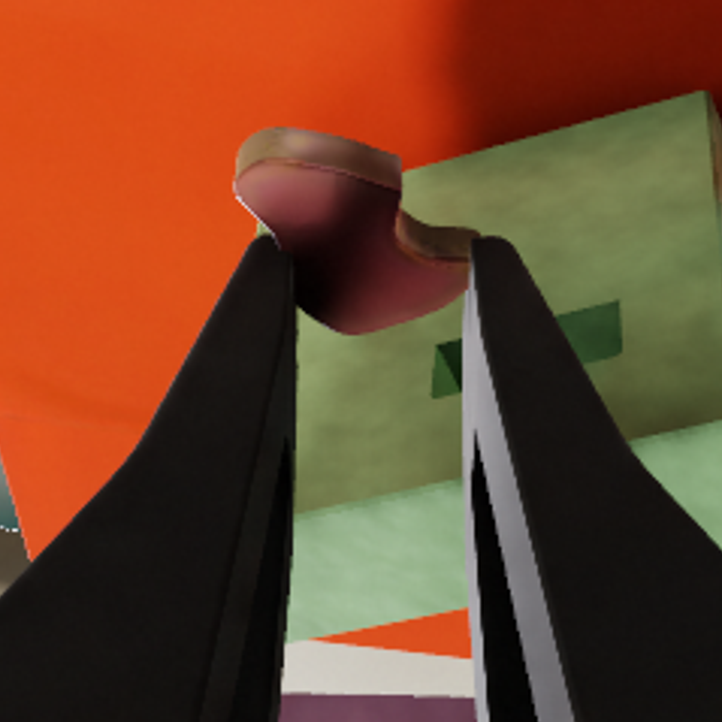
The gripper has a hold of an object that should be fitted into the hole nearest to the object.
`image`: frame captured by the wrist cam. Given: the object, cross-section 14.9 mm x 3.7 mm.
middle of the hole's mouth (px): [525, 349]
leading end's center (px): [415, 303]
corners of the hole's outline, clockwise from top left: [435, 344], [620, 299], [622, 355], [429, 400]
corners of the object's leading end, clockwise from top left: [350, 309], [481, 260], [482, 296], [350, 345]
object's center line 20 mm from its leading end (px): [280, 154]
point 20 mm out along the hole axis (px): [447, 189]
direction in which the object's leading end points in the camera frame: [0.49, 0.61, 0.63]
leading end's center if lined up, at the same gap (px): [443, 182]
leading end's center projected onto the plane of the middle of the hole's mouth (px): [505, 474]
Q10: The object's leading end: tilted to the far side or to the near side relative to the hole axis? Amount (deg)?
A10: far side, 7°
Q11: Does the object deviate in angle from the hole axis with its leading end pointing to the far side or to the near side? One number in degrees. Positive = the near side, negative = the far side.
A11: -7
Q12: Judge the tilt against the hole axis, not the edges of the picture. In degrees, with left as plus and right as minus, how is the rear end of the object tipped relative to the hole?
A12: +10°
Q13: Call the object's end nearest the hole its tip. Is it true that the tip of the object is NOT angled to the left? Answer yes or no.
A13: yes
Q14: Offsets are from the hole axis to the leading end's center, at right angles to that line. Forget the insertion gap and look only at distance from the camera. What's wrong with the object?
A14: Too close to the camera.
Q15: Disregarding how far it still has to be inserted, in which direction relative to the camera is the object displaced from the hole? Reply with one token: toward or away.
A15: toward
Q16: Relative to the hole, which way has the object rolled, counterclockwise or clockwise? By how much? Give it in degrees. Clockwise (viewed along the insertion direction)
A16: counterclockwise, 1°
